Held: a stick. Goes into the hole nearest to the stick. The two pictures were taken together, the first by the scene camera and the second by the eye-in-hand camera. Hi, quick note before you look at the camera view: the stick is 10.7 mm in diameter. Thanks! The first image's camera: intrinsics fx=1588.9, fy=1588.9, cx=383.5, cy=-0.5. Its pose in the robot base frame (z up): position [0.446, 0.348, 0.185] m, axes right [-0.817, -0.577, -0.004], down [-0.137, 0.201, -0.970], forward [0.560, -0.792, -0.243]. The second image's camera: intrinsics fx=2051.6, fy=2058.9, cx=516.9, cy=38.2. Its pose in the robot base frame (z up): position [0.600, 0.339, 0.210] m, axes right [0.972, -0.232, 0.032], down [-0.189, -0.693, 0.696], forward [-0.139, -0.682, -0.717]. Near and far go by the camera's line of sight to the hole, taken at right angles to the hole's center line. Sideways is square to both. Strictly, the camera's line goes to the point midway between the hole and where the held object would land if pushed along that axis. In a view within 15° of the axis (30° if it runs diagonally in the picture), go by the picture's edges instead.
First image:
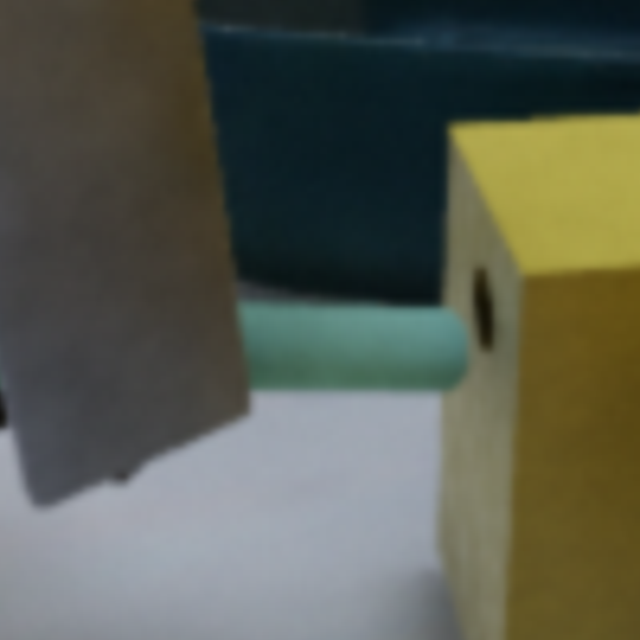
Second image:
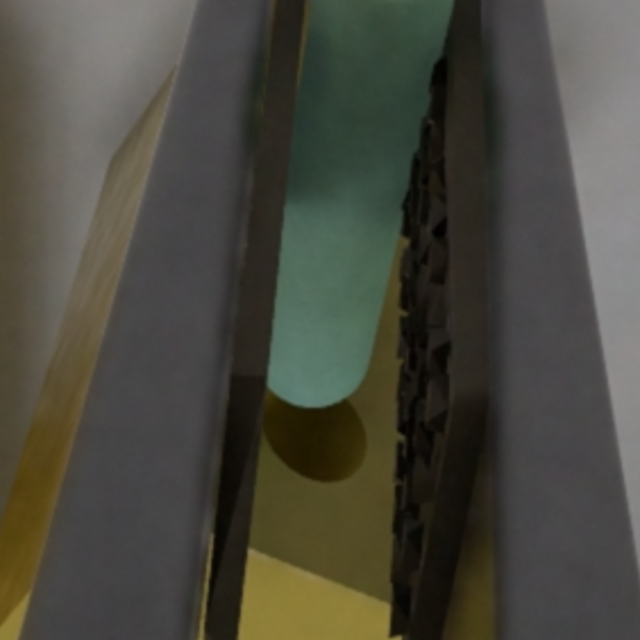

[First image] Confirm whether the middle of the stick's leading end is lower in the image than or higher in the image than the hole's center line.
lower
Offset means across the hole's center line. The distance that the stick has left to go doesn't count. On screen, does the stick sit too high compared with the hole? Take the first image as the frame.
No
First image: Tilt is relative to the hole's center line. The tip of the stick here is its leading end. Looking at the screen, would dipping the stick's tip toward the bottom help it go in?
No
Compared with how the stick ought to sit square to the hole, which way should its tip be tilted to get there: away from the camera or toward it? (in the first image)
Toward it
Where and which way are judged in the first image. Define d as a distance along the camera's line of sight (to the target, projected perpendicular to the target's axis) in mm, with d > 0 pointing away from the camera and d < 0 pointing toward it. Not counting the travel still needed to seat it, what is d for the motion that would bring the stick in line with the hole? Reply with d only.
1
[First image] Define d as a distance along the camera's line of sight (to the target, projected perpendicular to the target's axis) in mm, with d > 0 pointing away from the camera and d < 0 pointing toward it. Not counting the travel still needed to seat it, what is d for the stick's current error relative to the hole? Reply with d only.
-1
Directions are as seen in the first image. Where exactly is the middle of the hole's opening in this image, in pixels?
(483, 309)
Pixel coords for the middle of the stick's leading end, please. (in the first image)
(445, 350)
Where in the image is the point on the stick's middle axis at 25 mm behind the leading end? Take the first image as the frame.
(281, 347)
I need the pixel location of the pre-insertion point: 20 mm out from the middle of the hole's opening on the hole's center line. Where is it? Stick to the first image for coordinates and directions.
(332, 321)
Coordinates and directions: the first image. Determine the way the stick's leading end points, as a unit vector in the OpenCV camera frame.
[0.81, 0.14, 0.57]
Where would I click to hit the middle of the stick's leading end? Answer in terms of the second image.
(312, 354)
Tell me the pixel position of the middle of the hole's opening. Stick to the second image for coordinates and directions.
(314, 429)
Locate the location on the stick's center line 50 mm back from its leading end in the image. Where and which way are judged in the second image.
(361, 108)
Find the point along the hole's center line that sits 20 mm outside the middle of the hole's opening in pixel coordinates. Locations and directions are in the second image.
(417, 314)
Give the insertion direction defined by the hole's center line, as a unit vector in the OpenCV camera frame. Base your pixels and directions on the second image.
[-0.52, 0.62, 0.58]
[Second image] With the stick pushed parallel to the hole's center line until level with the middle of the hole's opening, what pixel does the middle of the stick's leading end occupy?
(284, 387)
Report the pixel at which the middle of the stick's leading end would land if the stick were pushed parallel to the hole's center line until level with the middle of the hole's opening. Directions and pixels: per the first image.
(489, 346)
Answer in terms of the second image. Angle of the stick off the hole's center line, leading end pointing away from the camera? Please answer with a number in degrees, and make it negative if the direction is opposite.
26
